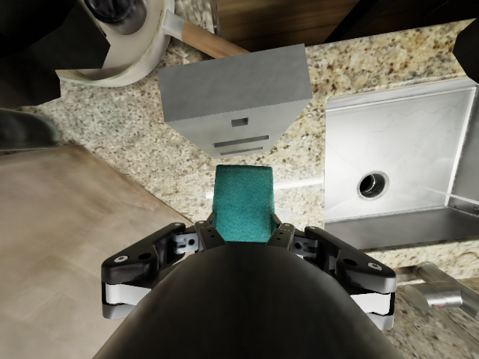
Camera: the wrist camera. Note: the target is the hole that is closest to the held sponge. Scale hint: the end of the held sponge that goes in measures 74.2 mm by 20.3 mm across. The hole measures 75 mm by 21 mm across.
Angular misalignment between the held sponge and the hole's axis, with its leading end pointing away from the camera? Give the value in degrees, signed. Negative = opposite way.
14.7
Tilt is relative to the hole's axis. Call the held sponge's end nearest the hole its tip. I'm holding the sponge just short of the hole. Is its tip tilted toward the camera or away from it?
Away from the camera.
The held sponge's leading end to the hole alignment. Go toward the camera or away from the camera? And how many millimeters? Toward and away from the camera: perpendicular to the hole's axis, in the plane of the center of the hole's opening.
Can't tell exactly from this view: probably between 8.0 mm toward and 12.0 mm away. I'd look again from closer, or from another side.
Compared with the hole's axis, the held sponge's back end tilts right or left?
left
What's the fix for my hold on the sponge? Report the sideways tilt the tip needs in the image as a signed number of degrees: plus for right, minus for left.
-8.7°
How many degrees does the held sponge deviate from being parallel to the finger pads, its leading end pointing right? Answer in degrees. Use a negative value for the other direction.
-0.4
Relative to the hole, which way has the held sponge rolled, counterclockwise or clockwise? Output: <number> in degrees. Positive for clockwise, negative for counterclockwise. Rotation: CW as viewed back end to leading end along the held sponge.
2.7
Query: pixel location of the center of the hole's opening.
[241, 141]
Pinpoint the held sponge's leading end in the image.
[245, 167]
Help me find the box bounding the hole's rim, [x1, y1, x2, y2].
[211, 135, 268, 147]
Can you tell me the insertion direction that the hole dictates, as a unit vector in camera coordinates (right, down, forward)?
[-0.15, -0.99, 0.02]
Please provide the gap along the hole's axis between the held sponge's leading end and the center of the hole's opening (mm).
34.1
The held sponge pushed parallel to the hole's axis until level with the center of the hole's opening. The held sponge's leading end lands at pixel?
[241, 141]
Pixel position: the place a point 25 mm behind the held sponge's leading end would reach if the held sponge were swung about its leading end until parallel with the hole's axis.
[247, 186]
